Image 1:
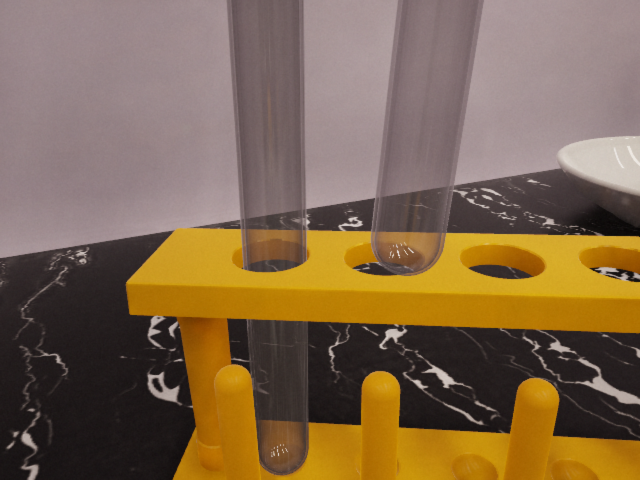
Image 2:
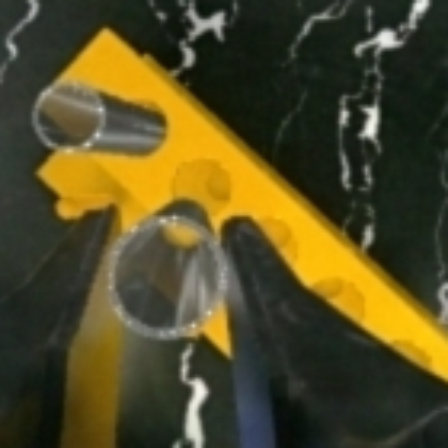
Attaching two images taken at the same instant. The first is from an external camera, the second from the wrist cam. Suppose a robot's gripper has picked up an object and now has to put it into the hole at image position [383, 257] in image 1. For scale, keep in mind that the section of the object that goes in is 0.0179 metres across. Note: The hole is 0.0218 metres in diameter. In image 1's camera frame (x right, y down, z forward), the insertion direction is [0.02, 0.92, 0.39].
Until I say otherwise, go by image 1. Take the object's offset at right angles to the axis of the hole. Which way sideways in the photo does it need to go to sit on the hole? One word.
left
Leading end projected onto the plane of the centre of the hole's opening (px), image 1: (402, 280)
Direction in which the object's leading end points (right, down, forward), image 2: [-0.02, 0.05, 1.00]
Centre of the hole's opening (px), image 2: (201, 186)
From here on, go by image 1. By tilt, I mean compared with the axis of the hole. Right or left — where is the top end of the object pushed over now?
It is pushed over to the right.
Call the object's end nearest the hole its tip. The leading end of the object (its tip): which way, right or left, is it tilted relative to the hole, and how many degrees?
Left, 5°
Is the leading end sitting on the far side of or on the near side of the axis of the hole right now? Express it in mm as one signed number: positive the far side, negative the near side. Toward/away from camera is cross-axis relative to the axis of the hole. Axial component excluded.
-13
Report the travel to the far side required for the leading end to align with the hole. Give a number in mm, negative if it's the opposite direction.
13
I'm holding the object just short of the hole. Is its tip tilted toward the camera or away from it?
Toward the camera.
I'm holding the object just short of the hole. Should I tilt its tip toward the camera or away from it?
Away from the camera.
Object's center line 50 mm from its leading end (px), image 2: (181, 230)
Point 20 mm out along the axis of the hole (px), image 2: (194, 186)
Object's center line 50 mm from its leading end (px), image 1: (431, 64)
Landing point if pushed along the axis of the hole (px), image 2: (185, 222)
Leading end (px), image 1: (402, 273)
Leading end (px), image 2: (184, 222)
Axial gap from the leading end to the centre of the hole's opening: 2 mm
